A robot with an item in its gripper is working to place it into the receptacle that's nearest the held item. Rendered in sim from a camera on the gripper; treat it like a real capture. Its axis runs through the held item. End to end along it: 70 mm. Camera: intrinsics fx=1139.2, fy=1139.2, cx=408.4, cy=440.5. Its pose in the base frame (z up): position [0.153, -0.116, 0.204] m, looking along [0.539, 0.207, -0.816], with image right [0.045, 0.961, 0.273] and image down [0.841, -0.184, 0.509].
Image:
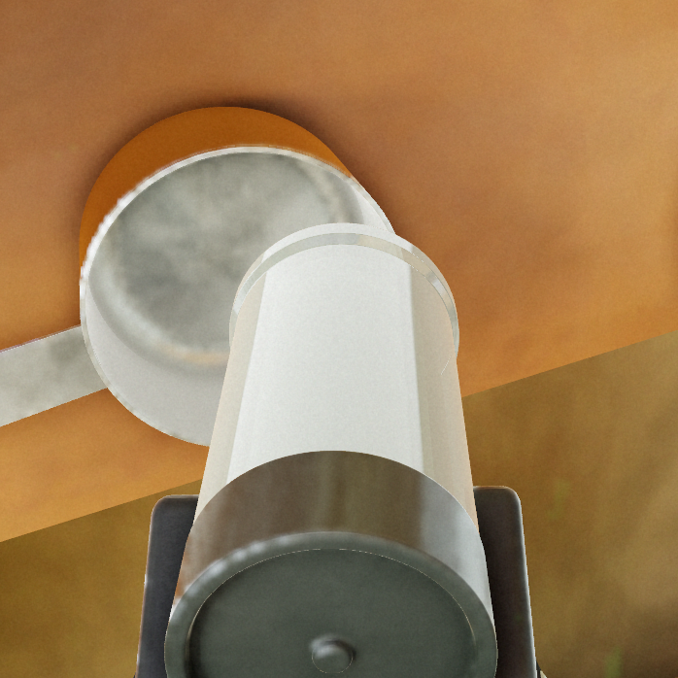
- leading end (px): (345, 328)
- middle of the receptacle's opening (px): (249, 308)
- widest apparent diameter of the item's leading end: 225 px
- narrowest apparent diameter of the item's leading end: 200 px
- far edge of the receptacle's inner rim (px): (307, 429)
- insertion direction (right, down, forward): [-0.27, -0.51, 0.82]
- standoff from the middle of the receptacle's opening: 2.55 cm
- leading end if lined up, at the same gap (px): (277, 379)
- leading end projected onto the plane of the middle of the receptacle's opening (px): (309, 261)
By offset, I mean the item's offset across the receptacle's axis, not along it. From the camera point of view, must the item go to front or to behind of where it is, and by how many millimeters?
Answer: To behind, 3.3 mm
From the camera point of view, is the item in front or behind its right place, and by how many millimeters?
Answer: In front, 3.3 mm
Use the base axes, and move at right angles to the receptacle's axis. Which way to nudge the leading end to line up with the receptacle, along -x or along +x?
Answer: +x
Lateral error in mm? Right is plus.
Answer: 12.2 mm
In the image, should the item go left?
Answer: Yes
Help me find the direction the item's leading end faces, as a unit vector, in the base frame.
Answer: [0.00, 0.25, -0.97]
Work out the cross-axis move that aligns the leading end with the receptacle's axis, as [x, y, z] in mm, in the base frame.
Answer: [6.6, -10.8, 0.0]
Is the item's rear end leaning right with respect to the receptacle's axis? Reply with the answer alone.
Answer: no
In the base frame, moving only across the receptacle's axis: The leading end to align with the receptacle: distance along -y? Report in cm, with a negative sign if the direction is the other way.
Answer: +1.08
